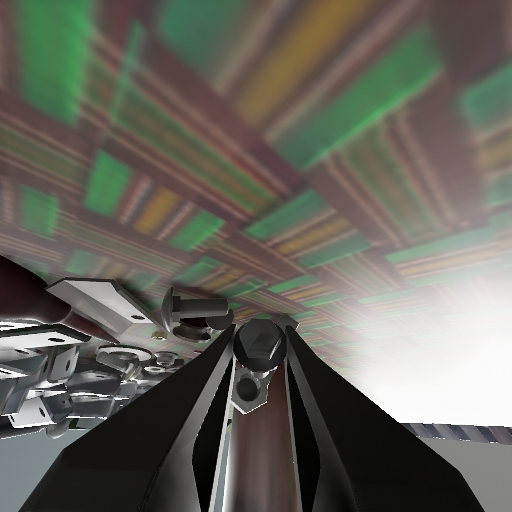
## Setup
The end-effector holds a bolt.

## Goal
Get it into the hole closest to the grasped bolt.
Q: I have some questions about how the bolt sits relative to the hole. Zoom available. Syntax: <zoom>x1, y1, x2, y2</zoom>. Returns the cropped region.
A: <zoom>200, 320, 310, 430</zoom>
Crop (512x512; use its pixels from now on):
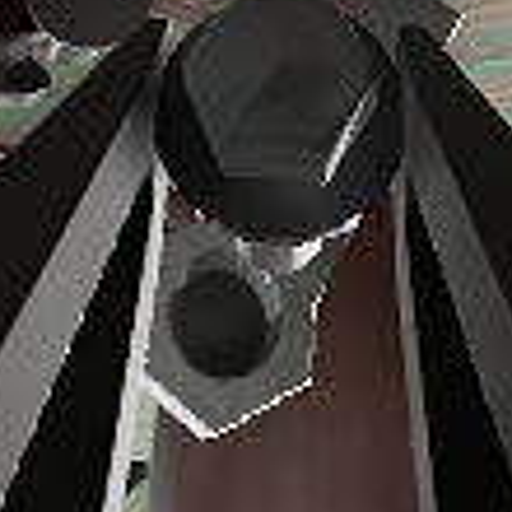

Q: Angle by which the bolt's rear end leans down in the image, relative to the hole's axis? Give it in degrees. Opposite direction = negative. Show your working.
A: Leading end at (277, 230)
30 mm back along its center line: (280, 95)
If it were straight, that would be at (311, 174)
The difference has a component of 81.0 px up in the image
At about 11.29 px/mm, that's 81.0 / 11.29 = 7.2 mm
Its rear end leans asin(7.2 / 30) = 14° that way, so its leading end points down in the image
So: -14

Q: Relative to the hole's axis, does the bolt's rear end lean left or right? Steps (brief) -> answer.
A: Leading end at (277, 230)
30 mm back along its center line: (280, 95)
If it were straight, that would be at (311, 174)
The difference has a component of 28.3 px left
At about 10.61 px/mm, that's 28.3 / 10.61 = 2.7 mm
Its rear end leans asin(2.7 / 30) = 5° that way, so its leading end points right
So: left

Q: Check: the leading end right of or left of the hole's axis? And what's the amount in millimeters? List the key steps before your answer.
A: Leading end at (277, 230), hole at (226, 311)
Gap along the axis ≈ 16.1 mm
Pushed straight in, it lands at (264, 251)
Its miss has a component of 37.5 px right
Scale that way ≈ 7.94 px/mm
Offset = 37.5 / 7.94 = 4.7 mm
So: right, 4.7 mm

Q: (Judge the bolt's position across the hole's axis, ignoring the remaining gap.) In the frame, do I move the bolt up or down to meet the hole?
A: down

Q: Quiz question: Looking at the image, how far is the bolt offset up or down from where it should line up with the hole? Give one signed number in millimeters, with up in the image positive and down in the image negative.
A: +6.6 mm

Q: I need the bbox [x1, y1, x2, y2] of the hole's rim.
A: [169, 246, 283, 379]

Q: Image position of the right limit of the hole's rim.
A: (284, 311)

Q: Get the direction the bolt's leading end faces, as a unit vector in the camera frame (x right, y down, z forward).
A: [0.00, 0.76, 0.64]
